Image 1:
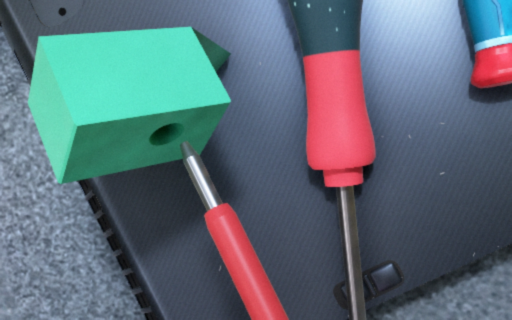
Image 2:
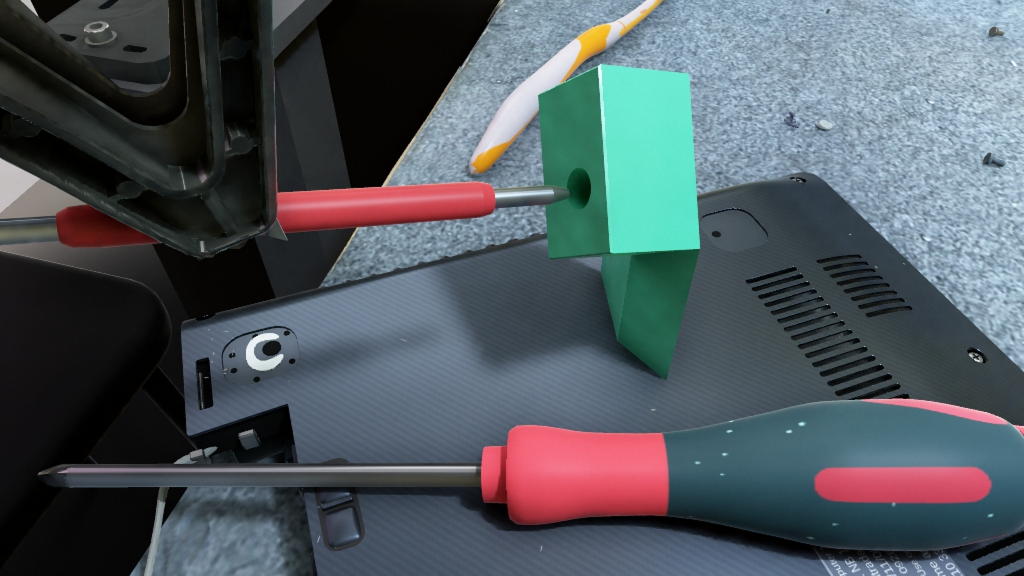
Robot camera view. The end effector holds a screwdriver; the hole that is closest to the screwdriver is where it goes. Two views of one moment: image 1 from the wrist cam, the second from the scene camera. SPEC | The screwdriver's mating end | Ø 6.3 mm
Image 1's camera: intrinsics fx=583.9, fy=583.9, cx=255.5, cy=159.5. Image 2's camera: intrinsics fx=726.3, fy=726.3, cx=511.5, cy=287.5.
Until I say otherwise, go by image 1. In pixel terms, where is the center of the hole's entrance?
[166, 134]

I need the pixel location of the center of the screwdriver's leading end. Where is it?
[183, 143]

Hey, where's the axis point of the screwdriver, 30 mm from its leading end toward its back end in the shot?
[244, 267]

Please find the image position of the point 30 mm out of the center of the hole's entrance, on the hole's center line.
[223, 252]

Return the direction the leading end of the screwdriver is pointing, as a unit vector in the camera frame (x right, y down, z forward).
[-0.45, -0.85, 0.28]

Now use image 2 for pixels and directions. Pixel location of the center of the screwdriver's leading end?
[567, 193]

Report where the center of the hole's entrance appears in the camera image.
[578, 188]

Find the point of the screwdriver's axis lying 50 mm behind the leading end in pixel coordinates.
[303, 211]

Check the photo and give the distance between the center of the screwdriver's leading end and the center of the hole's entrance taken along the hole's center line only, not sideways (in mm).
5 mm

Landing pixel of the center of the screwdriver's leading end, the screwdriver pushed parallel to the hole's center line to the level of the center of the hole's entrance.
[586, 193]

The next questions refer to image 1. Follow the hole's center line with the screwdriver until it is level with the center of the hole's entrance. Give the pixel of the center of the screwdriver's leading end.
[175, 126]

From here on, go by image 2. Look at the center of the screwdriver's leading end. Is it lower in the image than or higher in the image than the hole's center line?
Lower

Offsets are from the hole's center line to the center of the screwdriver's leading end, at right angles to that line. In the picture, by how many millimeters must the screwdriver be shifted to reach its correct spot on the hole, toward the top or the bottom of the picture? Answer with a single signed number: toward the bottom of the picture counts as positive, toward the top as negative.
-1 mm

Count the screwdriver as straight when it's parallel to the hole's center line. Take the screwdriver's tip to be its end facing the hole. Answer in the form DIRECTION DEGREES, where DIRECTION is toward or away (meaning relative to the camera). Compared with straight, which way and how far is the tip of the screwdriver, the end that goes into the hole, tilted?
toward 4

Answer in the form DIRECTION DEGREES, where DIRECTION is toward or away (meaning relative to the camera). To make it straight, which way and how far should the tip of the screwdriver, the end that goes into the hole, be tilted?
away 4

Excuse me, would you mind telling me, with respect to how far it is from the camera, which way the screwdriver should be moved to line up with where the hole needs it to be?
Farther from the camera

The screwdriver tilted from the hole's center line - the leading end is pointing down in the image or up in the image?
Up

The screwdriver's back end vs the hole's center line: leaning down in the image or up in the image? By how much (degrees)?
Down, 3 degrees

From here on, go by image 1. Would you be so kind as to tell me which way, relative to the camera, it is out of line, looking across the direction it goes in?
Toward the camera

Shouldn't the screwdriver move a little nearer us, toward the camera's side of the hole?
No

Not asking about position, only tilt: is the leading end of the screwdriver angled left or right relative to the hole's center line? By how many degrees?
0 degrees
